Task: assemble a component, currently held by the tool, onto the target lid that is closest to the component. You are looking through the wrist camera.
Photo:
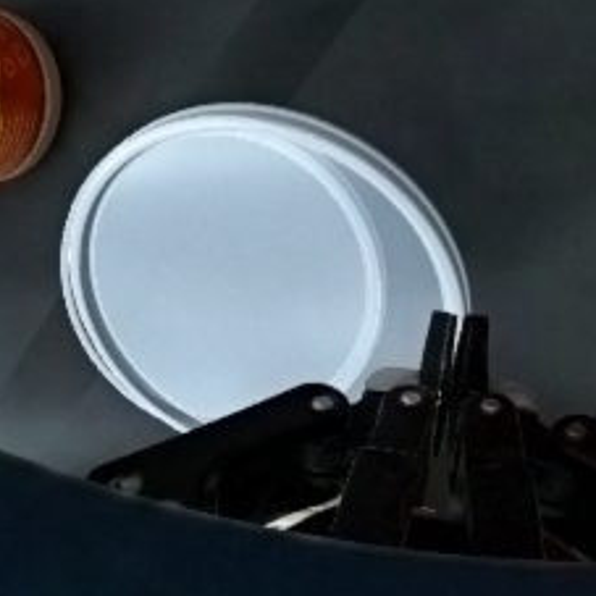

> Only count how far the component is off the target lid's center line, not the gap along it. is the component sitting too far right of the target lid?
yes
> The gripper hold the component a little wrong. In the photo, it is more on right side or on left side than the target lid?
Right side
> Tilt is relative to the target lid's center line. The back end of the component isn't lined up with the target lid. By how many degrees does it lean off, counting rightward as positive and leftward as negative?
-7°
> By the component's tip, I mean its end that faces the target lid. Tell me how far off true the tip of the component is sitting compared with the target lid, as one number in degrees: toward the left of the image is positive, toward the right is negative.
-7°
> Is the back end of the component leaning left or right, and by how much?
Left, 7°
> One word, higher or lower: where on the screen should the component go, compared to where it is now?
lower
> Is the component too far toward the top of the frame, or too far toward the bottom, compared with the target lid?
Too far toward the top
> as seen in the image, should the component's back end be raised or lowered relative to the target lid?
it should be raised.
